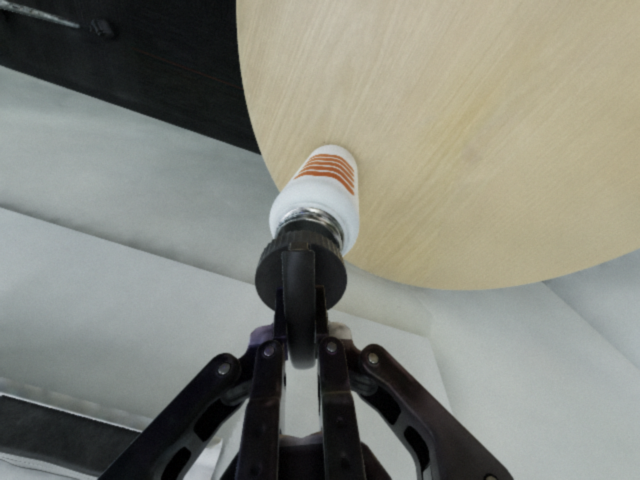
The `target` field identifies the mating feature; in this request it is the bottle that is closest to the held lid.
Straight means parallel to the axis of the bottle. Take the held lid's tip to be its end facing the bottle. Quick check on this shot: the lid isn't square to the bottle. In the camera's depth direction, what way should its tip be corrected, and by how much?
Toward the camera, 10°

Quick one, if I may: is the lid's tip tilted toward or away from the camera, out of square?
Away

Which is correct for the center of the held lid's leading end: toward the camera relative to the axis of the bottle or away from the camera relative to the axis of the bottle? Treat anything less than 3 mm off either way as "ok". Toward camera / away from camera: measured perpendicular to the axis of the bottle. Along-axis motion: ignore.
away

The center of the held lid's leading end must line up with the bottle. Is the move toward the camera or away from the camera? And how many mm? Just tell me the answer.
8.8 mm toward

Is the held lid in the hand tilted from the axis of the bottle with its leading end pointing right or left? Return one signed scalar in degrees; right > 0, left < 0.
-9

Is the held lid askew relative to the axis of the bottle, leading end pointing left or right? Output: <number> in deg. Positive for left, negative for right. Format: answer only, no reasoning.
+9
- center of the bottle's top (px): x=306, y=248
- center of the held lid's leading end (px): x=301, y=268
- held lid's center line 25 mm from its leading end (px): x=301, y=287
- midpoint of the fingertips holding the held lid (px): x=301, y=295
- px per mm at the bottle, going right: 1.2
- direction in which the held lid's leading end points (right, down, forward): [-0.07, -0.44, 0.90]
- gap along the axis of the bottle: 16.2 mm
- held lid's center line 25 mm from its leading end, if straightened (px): x=294, y=290
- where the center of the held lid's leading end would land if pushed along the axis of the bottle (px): x=305, y=256
